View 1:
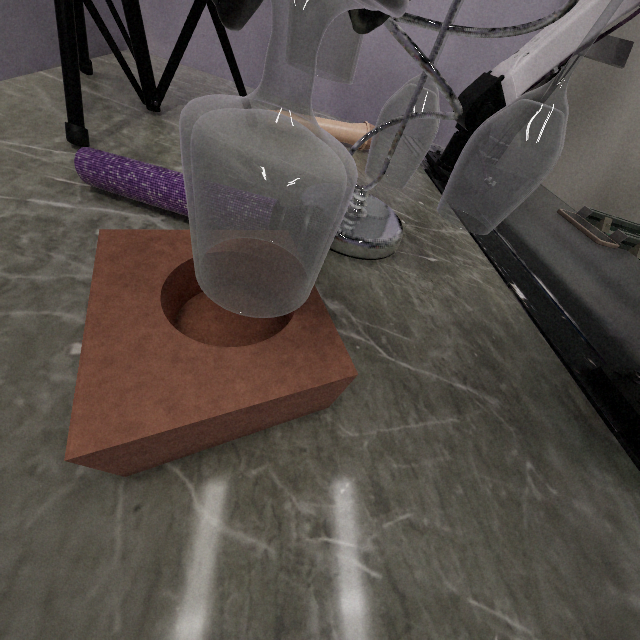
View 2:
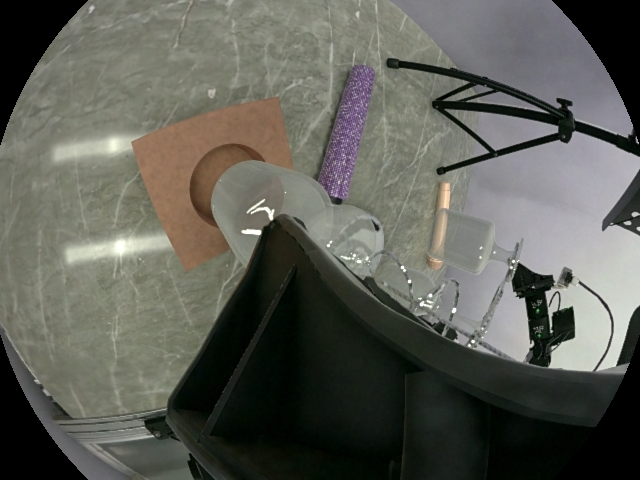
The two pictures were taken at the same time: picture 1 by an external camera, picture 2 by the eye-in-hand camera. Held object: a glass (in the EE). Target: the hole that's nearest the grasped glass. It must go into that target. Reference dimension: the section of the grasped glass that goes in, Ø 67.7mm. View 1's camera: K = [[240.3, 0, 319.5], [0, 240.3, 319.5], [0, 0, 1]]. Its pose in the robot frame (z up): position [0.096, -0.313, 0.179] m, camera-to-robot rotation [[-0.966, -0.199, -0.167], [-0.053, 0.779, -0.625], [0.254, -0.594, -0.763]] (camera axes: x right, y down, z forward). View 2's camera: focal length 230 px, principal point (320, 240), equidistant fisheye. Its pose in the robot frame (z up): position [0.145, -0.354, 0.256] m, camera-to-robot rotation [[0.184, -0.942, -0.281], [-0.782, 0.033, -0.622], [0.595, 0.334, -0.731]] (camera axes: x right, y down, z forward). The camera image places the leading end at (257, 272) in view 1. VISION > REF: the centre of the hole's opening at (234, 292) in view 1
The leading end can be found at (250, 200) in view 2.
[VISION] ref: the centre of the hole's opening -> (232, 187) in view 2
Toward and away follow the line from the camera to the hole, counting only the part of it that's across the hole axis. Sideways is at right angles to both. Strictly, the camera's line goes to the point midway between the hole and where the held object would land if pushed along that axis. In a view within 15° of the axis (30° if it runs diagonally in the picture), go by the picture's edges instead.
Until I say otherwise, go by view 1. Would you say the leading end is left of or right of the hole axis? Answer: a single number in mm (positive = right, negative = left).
13
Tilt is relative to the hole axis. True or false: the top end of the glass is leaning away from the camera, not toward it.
False
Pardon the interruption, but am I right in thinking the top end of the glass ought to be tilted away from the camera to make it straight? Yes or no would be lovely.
Yes
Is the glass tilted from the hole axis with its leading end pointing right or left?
Left
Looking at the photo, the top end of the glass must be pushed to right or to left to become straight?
left
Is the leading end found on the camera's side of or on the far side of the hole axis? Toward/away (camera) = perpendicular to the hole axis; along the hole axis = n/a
Far side
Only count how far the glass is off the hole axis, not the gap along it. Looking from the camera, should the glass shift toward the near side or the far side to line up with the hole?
Near side
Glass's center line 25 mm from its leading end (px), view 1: (263, 238)
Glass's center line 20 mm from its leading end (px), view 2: (258, 206)
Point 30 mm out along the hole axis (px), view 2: (243, 193)
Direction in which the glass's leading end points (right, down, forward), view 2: [-0.57, -0.39, 0.72]
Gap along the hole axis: 4 mm
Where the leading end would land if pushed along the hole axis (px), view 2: (249, 199)
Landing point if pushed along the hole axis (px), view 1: (257, 277)
